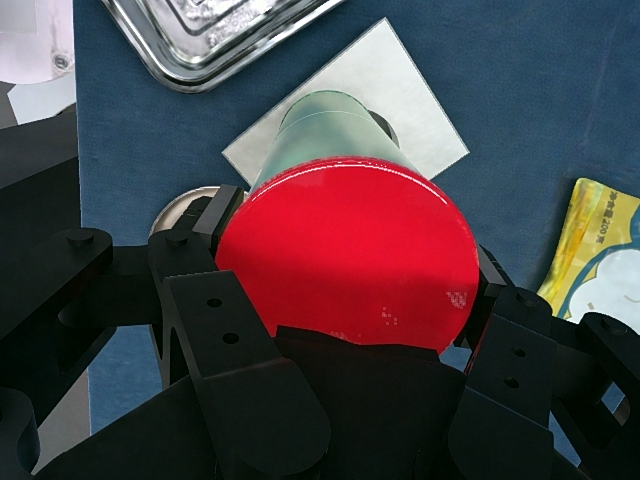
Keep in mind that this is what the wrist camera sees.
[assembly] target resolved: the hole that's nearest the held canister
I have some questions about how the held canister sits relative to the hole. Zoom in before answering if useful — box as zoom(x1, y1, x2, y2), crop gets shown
zoom(180, 0, 570, 390)
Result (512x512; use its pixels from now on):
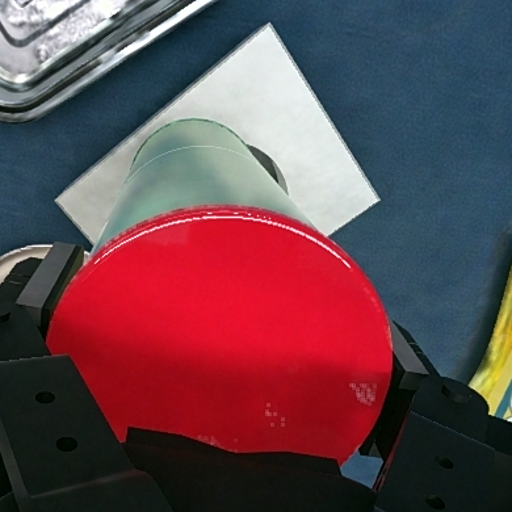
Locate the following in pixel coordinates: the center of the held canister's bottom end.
(193, 186)
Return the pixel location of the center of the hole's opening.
(227, 205)
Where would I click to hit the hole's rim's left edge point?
(166, 205)
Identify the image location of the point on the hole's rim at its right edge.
(288, 205)
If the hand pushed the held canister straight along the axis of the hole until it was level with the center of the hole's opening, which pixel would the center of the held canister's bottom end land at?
(192, 180)
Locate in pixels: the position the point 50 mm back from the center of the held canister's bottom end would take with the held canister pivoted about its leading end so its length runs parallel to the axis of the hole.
(196, 207)
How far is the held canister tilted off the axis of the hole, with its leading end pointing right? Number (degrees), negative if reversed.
0
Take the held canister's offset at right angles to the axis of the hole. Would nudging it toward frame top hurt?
Yes
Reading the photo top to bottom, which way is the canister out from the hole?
Toward the top
